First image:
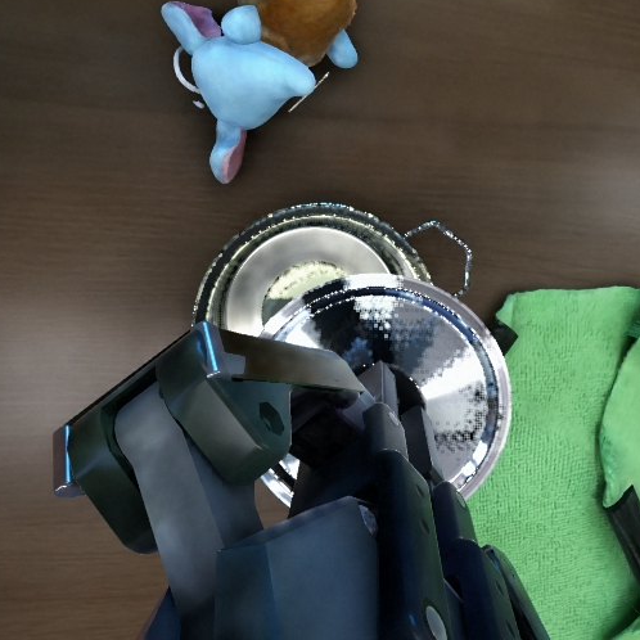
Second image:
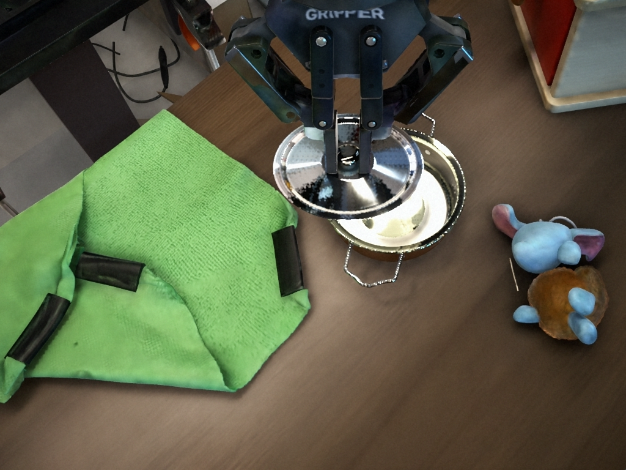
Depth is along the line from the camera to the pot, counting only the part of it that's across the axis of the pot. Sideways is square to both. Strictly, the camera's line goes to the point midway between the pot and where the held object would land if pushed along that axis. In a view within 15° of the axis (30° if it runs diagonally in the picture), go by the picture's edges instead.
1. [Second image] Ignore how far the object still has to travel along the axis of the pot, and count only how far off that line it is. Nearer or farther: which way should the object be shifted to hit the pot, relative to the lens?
Nearer

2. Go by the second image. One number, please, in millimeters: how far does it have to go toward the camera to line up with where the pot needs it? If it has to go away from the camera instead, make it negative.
+3.2 mm

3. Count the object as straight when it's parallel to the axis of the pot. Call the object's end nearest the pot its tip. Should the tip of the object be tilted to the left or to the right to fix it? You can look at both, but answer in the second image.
The tip should be tilted to the right.

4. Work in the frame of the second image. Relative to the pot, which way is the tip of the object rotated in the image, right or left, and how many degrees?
Left, 3 degrees

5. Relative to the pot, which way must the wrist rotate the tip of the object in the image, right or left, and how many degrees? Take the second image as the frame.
Right, 3 degrees

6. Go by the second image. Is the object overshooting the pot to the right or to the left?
left

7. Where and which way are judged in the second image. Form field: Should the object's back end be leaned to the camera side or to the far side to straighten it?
The back end should be leaned 12° to the camera side.
